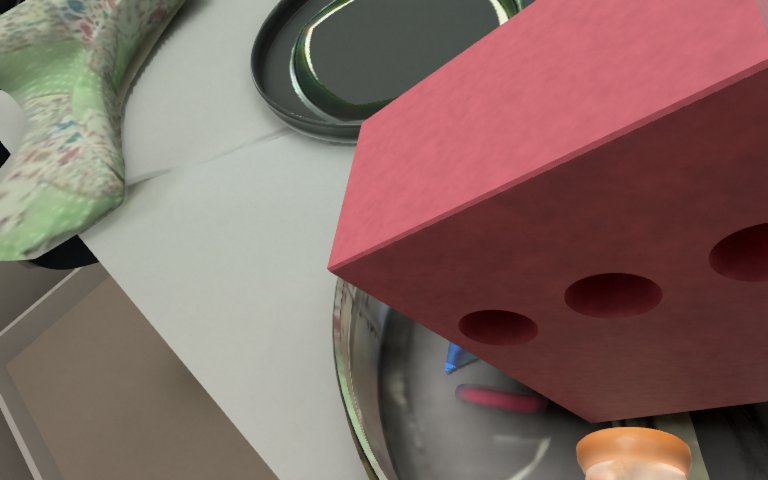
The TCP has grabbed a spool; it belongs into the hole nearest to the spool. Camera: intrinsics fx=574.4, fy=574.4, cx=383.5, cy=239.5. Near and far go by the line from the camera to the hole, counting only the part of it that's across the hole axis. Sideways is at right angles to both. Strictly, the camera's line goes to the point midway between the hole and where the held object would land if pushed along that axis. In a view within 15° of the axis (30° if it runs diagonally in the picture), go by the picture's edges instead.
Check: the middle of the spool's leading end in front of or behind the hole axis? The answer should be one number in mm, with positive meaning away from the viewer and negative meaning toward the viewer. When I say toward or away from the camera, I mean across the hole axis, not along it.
-1.5
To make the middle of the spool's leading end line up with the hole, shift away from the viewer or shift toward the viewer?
Away
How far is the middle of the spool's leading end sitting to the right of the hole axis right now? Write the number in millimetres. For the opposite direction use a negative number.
1.2
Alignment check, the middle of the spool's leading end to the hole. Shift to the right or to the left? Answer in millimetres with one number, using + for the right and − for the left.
-1.2
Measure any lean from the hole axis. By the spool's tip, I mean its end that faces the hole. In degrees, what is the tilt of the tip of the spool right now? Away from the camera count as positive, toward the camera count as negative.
+6°
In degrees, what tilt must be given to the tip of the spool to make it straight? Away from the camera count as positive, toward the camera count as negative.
-6°
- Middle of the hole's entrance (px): (612, 297)
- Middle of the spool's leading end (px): (631, 447)
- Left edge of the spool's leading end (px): (576, 446)
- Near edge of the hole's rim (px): (609, 273)
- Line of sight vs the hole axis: 61°
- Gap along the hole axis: 32.9 mm
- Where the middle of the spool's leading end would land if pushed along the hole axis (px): (617, 293)
